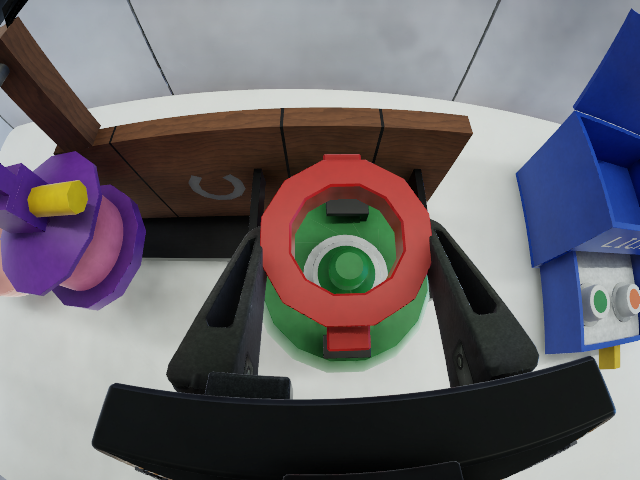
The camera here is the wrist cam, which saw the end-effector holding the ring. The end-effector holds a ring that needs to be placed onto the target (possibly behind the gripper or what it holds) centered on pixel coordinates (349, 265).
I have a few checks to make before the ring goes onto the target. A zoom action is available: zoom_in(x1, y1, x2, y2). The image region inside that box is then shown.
zoom_in(210, 150, 530, 470)
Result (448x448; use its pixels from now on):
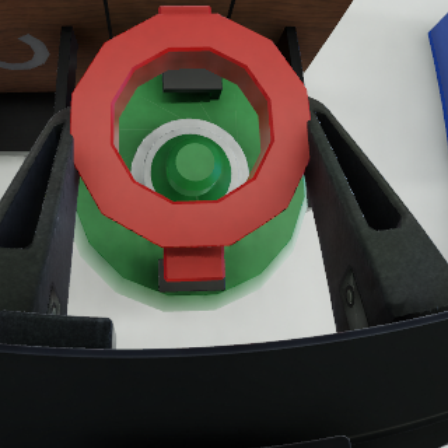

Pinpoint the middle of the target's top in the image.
[195, 161]

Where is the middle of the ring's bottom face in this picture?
[189, 135]

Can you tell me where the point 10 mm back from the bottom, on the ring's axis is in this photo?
[191, 125]

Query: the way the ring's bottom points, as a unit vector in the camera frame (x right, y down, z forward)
[0.02, 0.27, 0.96]

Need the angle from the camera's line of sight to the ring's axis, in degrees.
15

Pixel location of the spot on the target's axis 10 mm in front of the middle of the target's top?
[198, 154]

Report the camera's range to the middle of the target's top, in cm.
16.1 cm

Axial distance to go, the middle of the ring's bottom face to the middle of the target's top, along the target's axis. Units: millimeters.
35 mm

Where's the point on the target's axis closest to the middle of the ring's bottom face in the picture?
[206, 130]

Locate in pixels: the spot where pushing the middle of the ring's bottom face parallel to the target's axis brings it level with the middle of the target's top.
[181, 165]

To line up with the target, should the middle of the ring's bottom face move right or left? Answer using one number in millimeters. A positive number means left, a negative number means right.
-5

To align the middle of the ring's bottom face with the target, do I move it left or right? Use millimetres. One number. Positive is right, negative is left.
5
